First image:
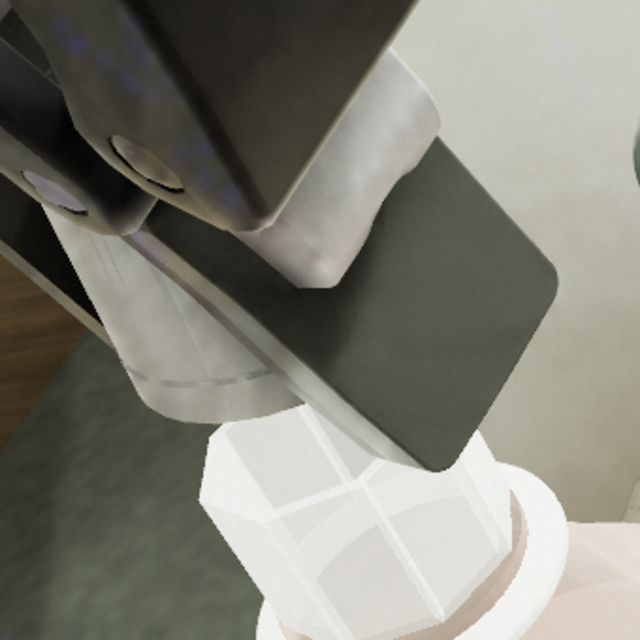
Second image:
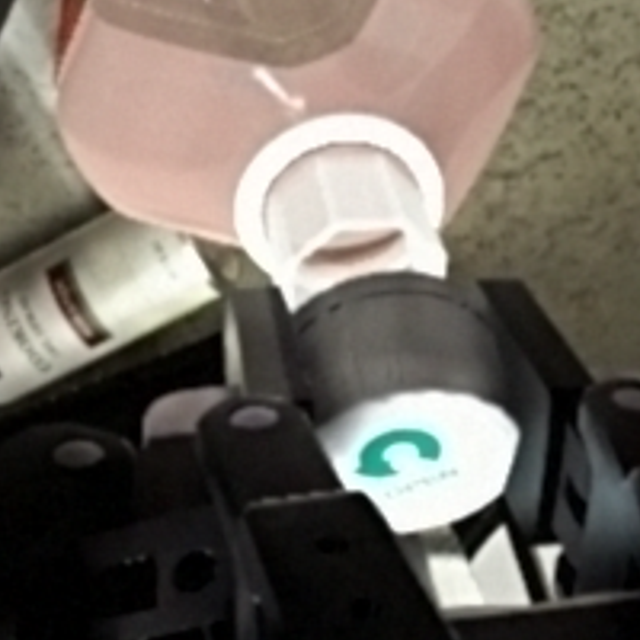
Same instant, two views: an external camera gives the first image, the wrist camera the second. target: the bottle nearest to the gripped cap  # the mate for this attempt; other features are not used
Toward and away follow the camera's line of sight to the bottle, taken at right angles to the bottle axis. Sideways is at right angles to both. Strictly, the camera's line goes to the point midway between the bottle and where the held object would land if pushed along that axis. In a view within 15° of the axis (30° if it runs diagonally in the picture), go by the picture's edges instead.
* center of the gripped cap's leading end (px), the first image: [297, 317]
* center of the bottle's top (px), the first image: [318, 424]
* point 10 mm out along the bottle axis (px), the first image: [267, 342]
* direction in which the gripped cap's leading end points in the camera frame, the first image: [0.29, 0.81, 0.51]
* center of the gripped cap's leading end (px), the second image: [383, 352]
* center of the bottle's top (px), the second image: [363, 288]
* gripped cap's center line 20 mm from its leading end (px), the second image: [404, 464]
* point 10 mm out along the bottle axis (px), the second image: [377, 333]
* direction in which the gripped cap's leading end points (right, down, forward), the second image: [-0.01, -0.65, 0.76]
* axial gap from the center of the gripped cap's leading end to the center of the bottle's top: 9 mm
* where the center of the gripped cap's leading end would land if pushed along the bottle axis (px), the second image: [371, 312]
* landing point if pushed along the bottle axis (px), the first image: [341, 389]

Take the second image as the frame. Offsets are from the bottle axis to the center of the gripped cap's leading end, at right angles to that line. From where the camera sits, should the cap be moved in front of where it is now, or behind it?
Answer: in front

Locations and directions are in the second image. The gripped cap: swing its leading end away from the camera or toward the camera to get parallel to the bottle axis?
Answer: away

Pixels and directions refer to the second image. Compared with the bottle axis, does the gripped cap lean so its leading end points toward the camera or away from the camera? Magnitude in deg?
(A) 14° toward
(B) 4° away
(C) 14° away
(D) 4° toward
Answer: D

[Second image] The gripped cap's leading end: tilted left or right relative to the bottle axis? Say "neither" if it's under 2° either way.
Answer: right

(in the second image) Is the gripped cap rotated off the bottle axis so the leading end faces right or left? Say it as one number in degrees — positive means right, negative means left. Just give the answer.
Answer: 4

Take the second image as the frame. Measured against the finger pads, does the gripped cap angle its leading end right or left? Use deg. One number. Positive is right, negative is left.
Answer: 0
